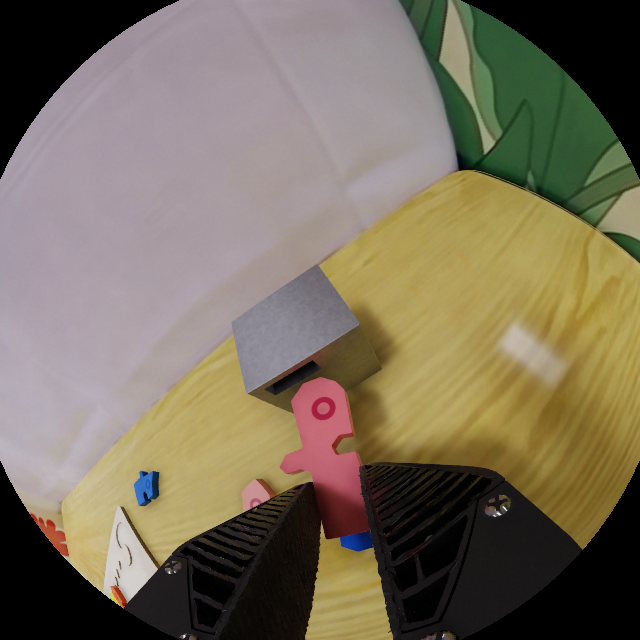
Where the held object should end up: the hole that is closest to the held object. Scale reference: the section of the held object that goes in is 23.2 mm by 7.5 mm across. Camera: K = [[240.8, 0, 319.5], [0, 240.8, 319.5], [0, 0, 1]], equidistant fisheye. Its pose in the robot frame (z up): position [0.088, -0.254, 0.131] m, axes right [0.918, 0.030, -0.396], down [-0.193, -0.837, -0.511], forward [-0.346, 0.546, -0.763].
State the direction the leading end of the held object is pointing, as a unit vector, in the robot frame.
[-0.29, 0.95, -0.06]

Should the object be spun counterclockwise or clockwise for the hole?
Counterclockwise

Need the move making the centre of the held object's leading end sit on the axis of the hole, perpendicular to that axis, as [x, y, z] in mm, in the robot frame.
[-6.4, -3.1, 5.5]

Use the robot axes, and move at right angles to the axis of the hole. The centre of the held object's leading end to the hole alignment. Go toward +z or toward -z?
+z

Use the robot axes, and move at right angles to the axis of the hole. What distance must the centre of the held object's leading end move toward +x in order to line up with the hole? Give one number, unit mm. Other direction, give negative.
-6.4

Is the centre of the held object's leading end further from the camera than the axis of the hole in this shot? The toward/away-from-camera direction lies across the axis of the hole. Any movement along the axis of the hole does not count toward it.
Yes

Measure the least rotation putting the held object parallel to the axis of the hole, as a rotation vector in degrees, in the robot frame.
[3, 2, 9]

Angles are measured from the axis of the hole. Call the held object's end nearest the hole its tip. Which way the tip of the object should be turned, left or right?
It should be turned to the left.

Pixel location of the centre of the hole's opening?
x=292, y=379

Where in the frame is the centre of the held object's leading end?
x=315, y=382

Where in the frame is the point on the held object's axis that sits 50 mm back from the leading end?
x=343, y=495

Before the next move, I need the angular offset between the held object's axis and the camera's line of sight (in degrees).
62°

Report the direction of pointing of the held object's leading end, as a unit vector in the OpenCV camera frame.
[-0.22, -0.71, 0.67]

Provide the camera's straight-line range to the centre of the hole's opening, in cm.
10.7 cm

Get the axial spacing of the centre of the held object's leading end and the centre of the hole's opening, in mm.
4.4 mm

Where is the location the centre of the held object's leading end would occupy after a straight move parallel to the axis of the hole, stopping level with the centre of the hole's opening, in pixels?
x=311, y=375
